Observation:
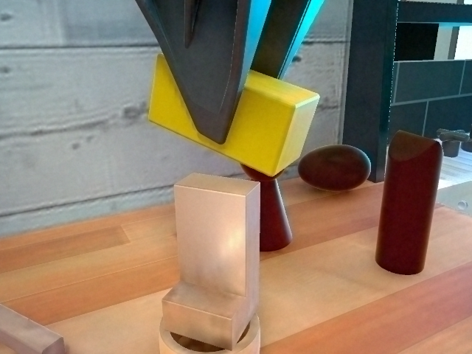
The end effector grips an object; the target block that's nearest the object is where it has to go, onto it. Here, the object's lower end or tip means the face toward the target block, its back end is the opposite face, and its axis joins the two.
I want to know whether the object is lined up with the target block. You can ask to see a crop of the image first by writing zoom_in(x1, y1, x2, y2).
zoom_in(110, 50, 350, 290)
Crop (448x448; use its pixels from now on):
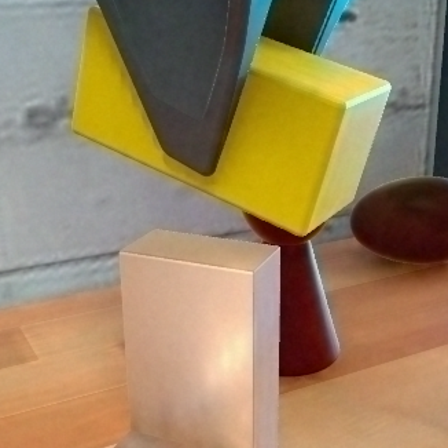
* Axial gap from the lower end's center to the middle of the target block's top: 11 mm
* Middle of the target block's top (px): (198, 248)
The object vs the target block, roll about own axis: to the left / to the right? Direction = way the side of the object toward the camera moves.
Left
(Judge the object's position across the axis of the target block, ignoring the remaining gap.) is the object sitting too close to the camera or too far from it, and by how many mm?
too far from the camera, 21 mm
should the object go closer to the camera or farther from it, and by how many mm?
closer to the camera, 21 mm
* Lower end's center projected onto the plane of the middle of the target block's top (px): (213, 216)
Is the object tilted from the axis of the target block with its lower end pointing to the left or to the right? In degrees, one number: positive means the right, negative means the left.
-13
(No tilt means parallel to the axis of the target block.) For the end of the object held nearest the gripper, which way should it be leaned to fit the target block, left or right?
left
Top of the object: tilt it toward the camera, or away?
Away
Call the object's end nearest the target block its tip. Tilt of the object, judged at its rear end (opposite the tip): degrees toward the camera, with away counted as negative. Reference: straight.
8°
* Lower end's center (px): (212, 167)
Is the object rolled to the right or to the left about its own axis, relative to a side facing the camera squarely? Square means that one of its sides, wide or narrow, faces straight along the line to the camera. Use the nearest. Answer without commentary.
Left
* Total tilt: 16°
